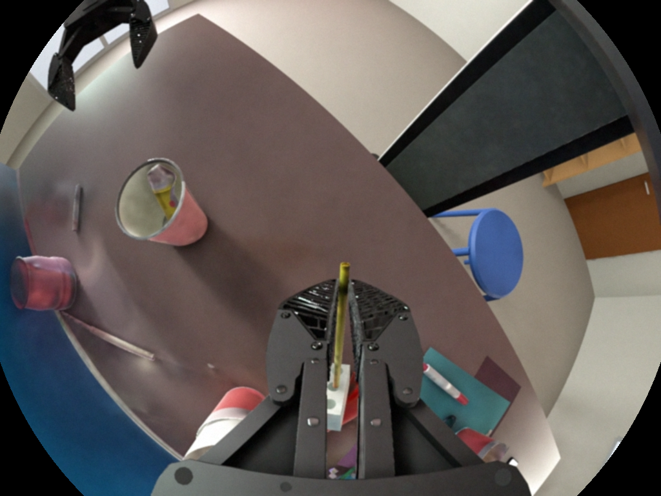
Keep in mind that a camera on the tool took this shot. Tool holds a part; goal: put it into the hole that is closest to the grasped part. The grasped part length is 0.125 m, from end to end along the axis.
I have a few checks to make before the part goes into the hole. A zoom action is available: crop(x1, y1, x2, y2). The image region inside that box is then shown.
crop(280, 340, 380, 440)
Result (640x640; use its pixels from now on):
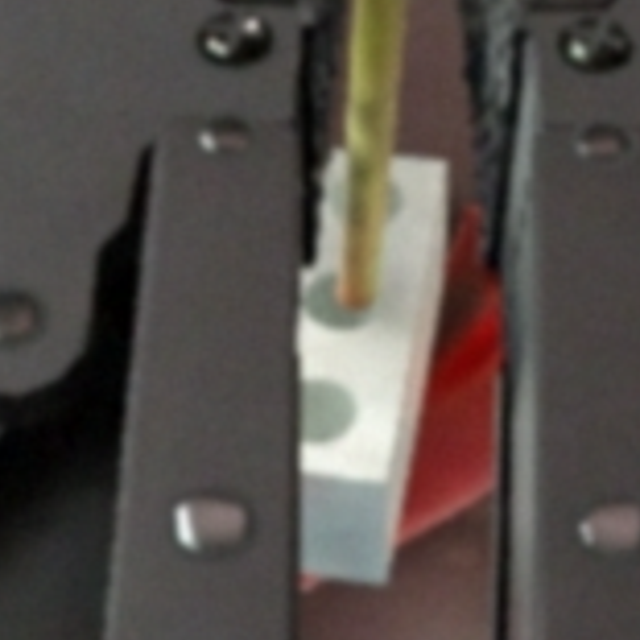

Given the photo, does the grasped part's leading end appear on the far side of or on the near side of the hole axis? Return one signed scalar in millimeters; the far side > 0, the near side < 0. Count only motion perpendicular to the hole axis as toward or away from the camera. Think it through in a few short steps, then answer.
Leading end at (358, 294), hole at (342, 300)
Gap along the axis ≈ 1.7 mm
Pushed straight in, it lands at (358, 301)
Its miss has a component of 2.0 px to the near side
Scale that way ≈ 5.19 px/mm
Offset = 2.0 / 5.19 = 0.4 mm
=> -0.4

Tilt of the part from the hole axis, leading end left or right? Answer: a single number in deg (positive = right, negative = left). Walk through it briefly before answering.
Leading end at (358, 294)
50 mm back along its center line: (377, 65)
If it were straight, that would be at (355, 55)
The difference has a component of 22.2 px right
At about 8.08 px/mm, that's 22.2 / 8.08 = 2.7 mm
Its back end leans asin(2.7 / 50) = 3° that way, so its leading end points left
=> -3

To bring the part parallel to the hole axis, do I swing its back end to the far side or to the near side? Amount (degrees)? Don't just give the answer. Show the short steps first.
Leading end at (358, 294)
50 mm back along its center line: (377, 65)
If it were straight, that would be at (355, 55)
The difference has a component of 9.9 px to the near side
At about 5.42 px/mm, that's 9.9 / 5.42 = 1.8 mm
Its back end leans asin(1.8 / 50) = 2° that way, so its leading end points to the far side
=> 2° to the far side

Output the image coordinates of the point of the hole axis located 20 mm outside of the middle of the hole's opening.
(340, 215)

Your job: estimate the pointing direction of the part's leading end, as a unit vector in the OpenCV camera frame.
[-0.03, 0.93, 0.37]

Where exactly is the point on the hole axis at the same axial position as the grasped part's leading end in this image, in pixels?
(342, 293)
